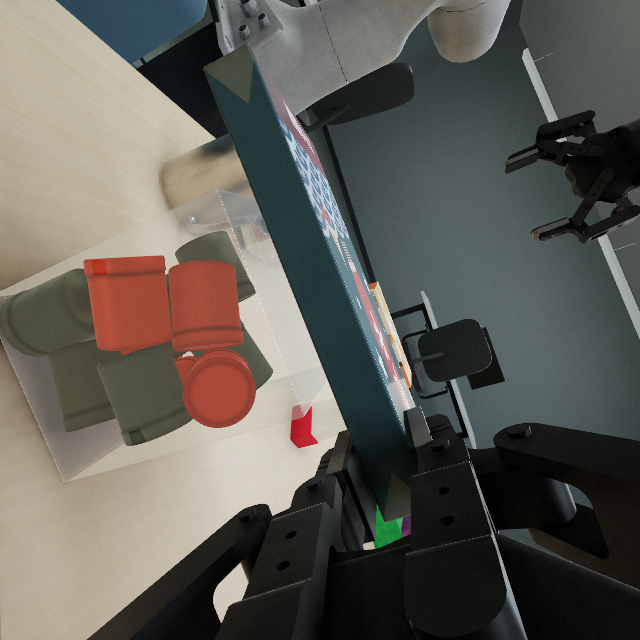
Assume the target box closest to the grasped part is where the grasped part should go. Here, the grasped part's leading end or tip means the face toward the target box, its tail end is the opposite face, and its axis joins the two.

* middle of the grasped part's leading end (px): x=322, y=294
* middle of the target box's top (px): x=296, y=292
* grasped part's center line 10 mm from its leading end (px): x=344, y=285
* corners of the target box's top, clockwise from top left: x=215, y=185, x=290, y=206, x=346, y=357, x=304, y=419
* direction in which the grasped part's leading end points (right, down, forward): [-0.91, 0.35, 0.20]
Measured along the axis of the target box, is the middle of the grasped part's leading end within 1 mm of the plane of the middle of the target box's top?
no
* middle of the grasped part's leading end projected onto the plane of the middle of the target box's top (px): x=297, y=303
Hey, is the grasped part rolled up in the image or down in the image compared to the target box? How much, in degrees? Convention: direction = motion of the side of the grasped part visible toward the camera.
1.5° up
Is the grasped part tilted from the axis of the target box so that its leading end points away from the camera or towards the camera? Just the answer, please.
towards
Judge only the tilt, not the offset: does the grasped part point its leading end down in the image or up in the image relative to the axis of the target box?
down
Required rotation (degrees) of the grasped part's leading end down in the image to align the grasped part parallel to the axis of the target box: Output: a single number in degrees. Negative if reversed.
-1.8
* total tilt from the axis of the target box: 5.4°
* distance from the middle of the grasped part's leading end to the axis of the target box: 5 mm
